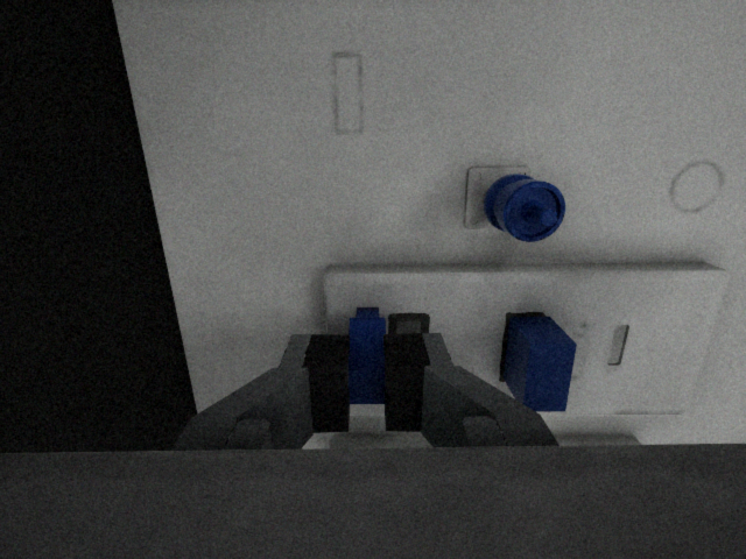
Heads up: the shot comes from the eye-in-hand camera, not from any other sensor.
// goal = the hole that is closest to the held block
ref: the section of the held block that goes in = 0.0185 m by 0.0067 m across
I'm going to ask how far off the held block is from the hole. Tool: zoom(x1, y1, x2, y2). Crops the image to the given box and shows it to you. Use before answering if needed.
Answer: zoom(250, 270, 450, 470)
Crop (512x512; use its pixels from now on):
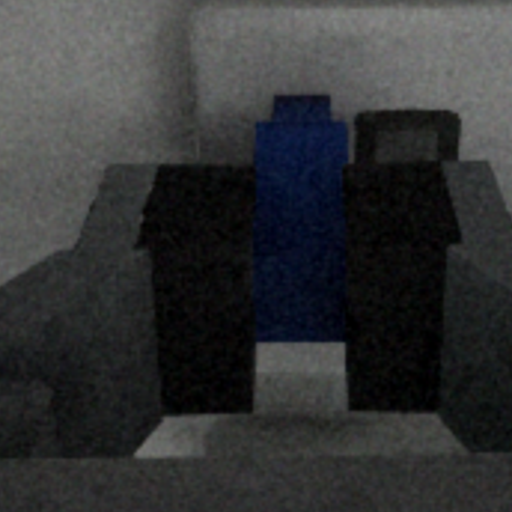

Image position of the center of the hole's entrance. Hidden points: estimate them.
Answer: (405, 202)

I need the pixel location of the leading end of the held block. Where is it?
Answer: (301, 164)

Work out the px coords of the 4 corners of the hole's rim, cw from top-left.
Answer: (375, 129), (438, 129), (434, 270), (374, 270)

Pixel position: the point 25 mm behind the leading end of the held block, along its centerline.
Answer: (299, 292)

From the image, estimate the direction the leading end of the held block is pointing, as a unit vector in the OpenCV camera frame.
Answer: [-0.01, -0.35, 0.94]

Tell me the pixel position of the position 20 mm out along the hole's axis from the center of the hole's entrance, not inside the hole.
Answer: (420, 301)

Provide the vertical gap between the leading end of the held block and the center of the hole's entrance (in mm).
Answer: 1 mm

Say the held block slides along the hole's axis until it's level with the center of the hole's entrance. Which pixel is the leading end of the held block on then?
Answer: (301, 162)

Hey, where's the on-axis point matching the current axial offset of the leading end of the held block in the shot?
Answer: (406, 204)

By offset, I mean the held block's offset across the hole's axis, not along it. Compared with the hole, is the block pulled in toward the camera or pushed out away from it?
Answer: Pulled in

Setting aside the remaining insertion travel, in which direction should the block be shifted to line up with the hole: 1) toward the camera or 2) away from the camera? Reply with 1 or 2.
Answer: 2

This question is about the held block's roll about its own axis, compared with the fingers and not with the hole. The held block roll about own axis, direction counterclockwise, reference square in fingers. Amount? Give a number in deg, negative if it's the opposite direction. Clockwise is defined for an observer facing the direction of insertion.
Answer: -0.6

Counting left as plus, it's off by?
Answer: 12 mm

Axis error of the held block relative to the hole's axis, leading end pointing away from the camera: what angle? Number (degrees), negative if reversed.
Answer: -1.2

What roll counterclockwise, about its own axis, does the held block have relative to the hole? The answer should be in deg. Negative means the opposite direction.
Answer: -1.2
